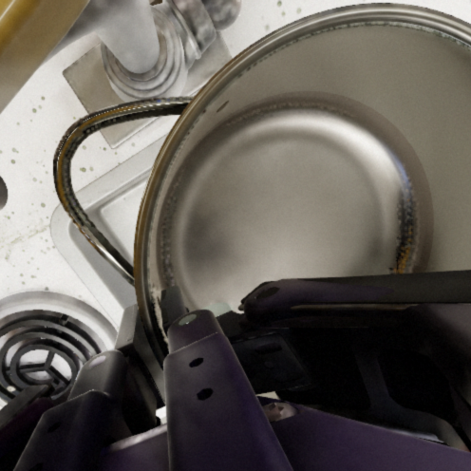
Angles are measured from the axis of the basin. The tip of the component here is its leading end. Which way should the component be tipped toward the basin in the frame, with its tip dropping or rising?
rising

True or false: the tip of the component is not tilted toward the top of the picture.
True

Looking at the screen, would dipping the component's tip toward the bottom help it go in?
No

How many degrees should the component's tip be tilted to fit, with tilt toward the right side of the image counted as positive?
3°

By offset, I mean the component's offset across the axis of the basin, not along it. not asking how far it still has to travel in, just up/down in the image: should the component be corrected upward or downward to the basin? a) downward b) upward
a

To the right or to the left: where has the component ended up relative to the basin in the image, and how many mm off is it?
To the left, 4 mm

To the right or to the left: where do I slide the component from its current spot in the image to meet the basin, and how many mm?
To the right, 4 mm

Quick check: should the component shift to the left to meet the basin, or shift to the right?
It should shift to the right.
